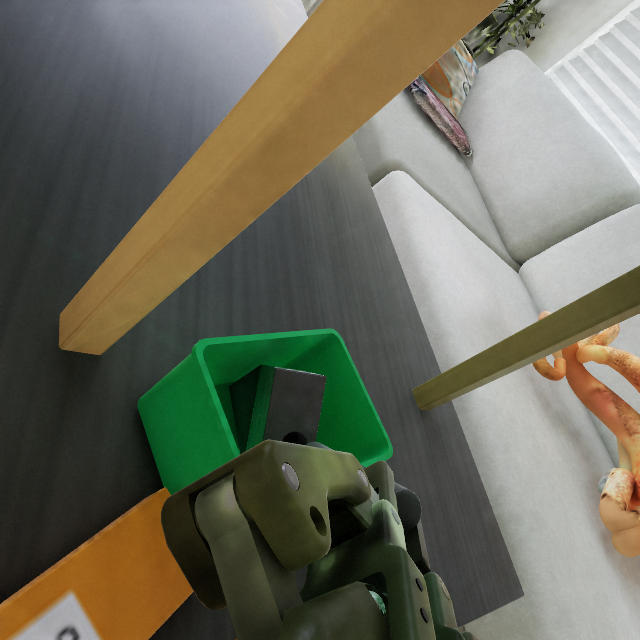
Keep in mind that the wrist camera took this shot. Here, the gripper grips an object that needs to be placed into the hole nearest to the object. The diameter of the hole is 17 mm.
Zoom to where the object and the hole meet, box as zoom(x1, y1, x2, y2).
zoom(240, 390, 340, 490)
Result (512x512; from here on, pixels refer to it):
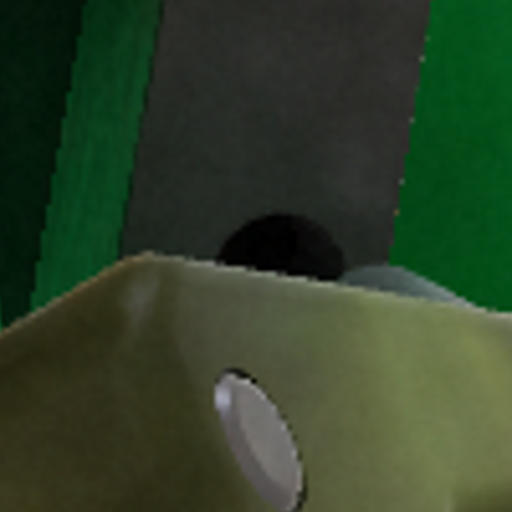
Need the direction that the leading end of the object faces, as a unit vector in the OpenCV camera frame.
[-0.32, 0.08, 0.94]
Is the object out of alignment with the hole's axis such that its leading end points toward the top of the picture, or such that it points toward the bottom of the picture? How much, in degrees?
Hard to tell from this view: probably between 8.0° up and 20.0° down. I'd look again from closer, or from another side.
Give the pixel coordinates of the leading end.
(371, 335)
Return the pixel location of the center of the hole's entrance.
(278, 285)
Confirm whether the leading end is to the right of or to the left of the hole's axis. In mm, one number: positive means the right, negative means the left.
4
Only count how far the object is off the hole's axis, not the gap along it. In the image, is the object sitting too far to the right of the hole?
Yes
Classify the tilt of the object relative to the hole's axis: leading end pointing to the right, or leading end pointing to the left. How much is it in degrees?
Hard to tell from this view: probably between 19.0° left and 10.0° right. I'd look again from closer, or from another side.
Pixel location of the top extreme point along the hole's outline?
(278, 212)
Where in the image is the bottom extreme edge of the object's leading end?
(372, 408)
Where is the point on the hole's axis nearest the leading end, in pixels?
(339, 336)
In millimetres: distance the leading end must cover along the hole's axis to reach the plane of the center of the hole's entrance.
27 mm
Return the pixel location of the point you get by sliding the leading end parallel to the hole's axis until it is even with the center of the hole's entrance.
(308, 284)
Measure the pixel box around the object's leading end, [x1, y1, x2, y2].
[304, 262, 438, 407]
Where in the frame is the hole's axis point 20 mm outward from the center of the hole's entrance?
(323, 322)
